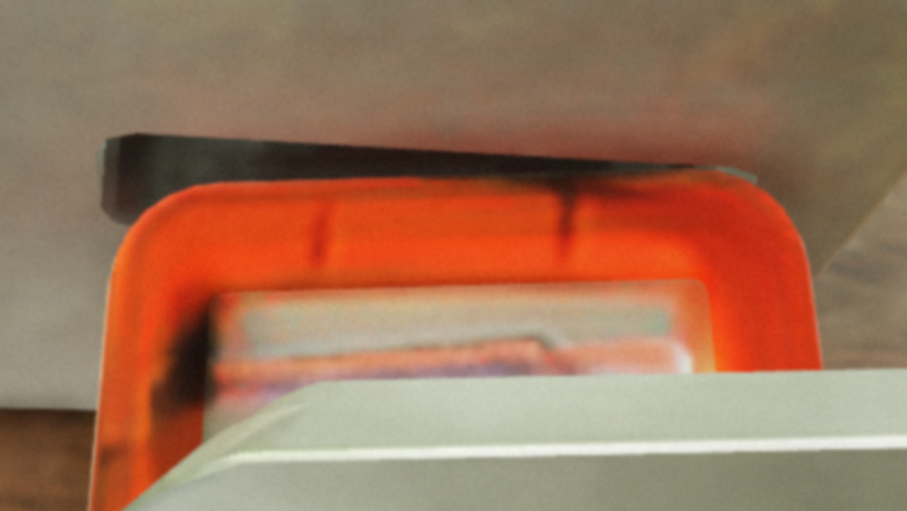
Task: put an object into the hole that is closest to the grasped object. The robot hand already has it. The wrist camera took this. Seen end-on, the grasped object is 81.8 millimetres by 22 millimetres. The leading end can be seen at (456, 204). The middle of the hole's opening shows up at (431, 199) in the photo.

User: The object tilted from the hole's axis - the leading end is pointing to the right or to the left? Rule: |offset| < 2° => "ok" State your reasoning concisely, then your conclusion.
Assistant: Leading end at (456, 204)
20 mm back along its center line: (460, 351)
If it were straight, that would be at (463, 350)
The difference has a component of 3.3 px to the left
At about 8.45 px/mm, that's 3.3 / 8.45 = 0.4 mm
Its back end leans asin(0.4 / 20) = 1° that way, so its leading end points to the right
So: ok

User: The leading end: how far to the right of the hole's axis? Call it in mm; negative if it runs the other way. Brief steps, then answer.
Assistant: Leading end at (456, 204), hole at (431, 199)
Gap along the axis ≈ 2.9 mm
Pushed straight in, it lands at (455, 184)
Its miss has a component of 24.9 px to the right
Scale that way ≈ 7.93 px/mm
Offset = 24.9 / 7.93 = 3.1 mm
So: 3.1

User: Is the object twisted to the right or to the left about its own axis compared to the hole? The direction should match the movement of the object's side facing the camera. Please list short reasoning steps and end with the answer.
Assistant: Across its leading end, its midline runs from (184, 212) to (729, 196)
Matched to the hole, that would run from (179, 186) to (717, 221)
So it's rolled about 11° to the left
So: left

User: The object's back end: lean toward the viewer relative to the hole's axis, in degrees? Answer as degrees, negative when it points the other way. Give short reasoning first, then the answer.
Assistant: Leading end at (456, 204)
20 mm back along its center line: (460, 351)
If it were straight, that would be at (463, 350)
The difference has a component of 0.9 px away from the viewer
At about 3.51 px/mm, that's 0.9 / 3.51 = 0.3 mm
Its back end leans asin(0.3 / 20) = 1° that way, so its leading end points toward the viewer
So: -1

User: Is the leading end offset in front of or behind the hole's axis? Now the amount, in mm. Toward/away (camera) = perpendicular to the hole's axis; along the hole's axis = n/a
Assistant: 3.3 mm in front

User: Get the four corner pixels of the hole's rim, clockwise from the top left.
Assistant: (91, 130), (771, 169), (712, 255), (103, 227)

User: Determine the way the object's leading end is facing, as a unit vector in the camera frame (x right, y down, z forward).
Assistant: [-0.02, -0.91, 0.41]

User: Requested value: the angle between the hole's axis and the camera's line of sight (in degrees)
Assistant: 59

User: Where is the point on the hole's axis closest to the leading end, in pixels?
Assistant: (432, 218)

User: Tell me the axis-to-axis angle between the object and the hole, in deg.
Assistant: 1
